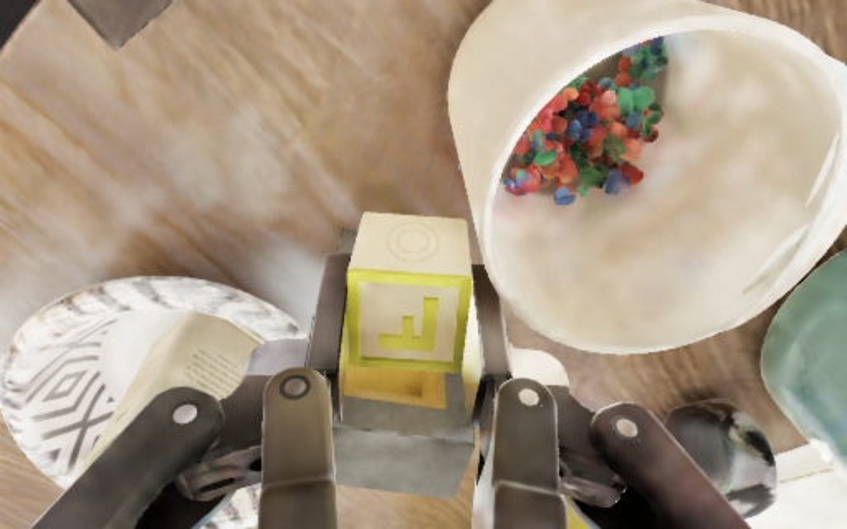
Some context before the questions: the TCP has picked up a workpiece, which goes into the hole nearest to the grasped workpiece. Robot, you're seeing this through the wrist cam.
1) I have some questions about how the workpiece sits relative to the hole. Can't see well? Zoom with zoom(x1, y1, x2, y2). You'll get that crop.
zoom(240, 169, 600, 529)
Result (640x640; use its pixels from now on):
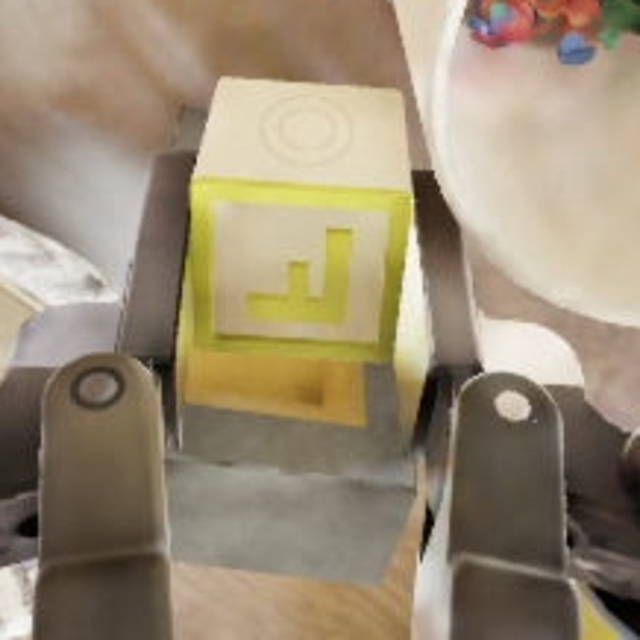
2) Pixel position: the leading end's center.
(298, 290)
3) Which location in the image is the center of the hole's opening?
(262, 331)
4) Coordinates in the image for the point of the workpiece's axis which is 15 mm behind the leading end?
(304, 211)
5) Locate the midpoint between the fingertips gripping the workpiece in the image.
(297, 206)
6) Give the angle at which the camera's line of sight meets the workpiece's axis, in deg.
51°
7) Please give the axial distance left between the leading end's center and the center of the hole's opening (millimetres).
19 mm
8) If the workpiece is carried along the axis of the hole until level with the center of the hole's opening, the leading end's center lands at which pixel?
(275, 378)
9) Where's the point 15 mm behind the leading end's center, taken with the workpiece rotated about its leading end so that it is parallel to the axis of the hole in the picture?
(318, 213)
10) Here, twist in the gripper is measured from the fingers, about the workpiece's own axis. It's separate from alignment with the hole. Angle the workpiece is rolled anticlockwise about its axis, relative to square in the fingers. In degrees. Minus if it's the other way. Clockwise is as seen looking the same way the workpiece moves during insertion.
-3
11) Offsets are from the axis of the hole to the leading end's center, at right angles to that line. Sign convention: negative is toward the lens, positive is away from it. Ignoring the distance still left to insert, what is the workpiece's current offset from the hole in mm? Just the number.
-11
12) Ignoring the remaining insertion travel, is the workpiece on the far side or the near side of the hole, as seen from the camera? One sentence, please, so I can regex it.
It is on the near side.
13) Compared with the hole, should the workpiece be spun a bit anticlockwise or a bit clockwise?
anticlockwise
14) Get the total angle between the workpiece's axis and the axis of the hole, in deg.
8°
